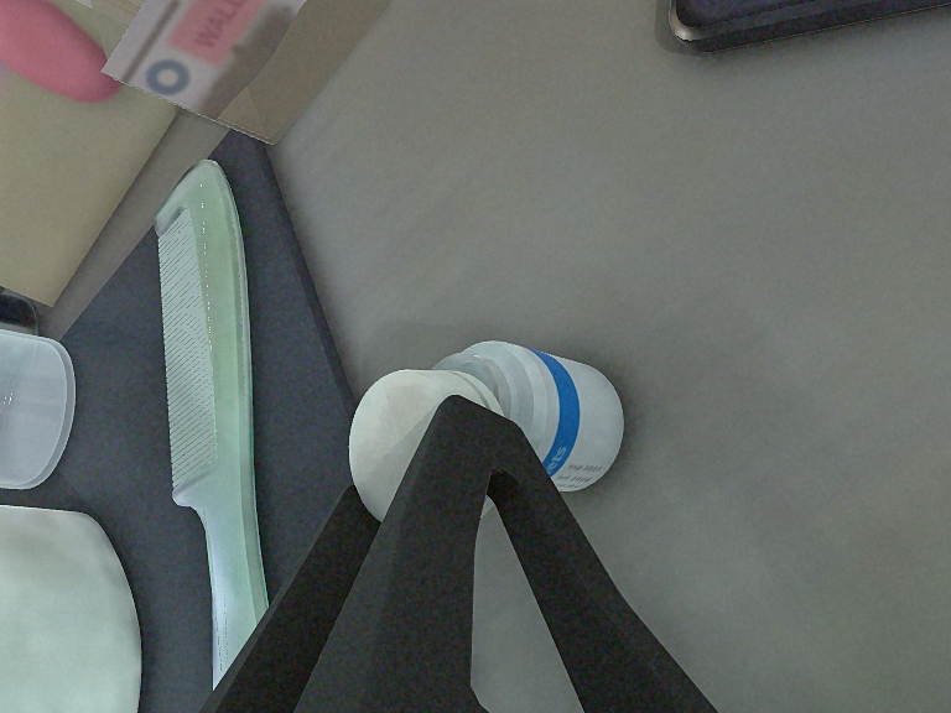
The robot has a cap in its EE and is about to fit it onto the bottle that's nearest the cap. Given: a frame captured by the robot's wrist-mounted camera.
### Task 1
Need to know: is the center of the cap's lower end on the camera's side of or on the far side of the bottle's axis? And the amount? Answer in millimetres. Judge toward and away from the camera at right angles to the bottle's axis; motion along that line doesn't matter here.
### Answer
camera's side, 8 mm
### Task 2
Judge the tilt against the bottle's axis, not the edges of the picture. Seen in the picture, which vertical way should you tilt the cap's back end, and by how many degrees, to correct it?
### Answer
Up, 6°
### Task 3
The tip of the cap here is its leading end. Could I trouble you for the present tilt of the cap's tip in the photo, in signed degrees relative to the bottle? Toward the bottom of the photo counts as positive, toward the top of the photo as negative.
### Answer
-6°
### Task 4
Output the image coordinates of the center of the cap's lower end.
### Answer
[449, 448]
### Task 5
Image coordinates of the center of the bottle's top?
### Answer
[456, 406]
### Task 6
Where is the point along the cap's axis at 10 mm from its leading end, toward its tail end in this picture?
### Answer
[409, 449]
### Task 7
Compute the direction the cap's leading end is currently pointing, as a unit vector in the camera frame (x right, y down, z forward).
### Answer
[0.65, 0.06, 0.76]
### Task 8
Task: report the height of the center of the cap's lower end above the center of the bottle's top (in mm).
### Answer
9 mm
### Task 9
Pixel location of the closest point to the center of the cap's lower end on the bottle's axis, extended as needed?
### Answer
[422, 401]
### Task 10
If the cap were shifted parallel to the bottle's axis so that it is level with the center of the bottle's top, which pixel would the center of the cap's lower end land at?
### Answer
[482, 452]
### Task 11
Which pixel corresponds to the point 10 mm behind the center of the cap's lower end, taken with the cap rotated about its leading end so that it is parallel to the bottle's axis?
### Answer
[409, 443]
